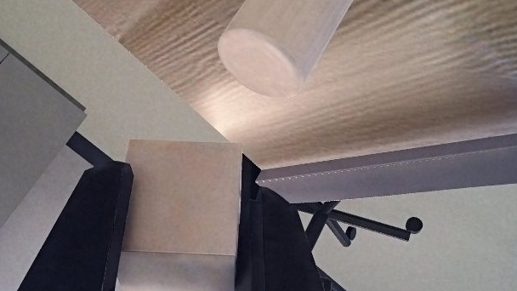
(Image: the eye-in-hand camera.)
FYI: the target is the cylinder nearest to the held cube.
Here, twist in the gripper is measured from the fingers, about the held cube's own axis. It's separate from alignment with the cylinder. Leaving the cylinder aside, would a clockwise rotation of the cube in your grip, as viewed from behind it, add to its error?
No

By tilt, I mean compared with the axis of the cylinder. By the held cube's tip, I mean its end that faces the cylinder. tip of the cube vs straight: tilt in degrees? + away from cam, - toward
+17°

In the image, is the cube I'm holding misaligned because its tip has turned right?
No

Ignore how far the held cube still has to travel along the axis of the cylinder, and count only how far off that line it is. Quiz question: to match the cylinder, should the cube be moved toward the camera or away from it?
Away from it

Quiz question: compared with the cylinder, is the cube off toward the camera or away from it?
Toward it
